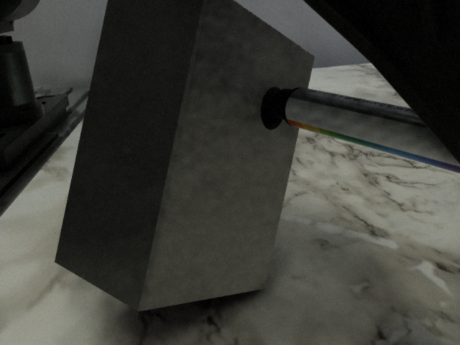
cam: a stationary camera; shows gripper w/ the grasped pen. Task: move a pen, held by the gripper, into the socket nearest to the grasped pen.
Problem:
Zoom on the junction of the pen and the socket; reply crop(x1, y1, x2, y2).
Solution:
crop(250, 20, 430, 200)
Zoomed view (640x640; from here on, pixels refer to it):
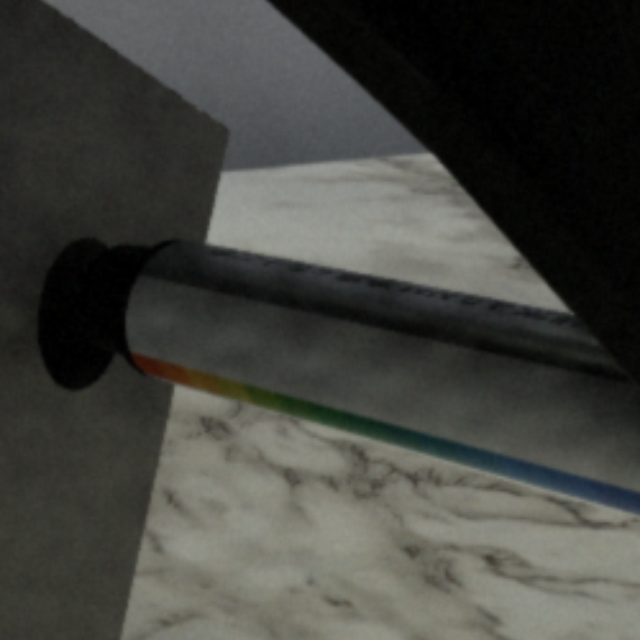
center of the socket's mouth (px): (82, 315)
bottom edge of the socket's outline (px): (74, 391)
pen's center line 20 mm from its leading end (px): (294, 339)
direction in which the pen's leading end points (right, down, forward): [-0.56, -0.28, 0.78]
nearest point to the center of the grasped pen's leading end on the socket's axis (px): (117, 318)
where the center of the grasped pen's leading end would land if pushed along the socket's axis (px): (80, 293)
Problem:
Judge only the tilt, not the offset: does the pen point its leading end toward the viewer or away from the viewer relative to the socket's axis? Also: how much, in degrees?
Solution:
15° away
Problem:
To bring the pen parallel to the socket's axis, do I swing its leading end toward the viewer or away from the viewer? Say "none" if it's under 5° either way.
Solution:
toward
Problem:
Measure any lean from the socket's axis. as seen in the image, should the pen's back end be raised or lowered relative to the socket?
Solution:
it should be raised.
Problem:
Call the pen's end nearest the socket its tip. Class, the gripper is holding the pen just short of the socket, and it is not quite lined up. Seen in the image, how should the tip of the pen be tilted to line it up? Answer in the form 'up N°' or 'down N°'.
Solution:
down 6°
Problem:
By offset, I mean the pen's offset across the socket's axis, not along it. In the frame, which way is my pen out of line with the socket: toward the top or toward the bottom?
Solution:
top
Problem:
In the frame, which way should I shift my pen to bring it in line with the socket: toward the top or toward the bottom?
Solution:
bottom
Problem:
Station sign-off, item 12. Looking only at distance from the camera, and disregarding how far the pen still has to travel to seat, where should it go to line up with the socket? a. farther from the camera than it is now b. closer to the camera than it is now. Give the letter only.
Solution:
a
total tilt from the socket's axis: 16°
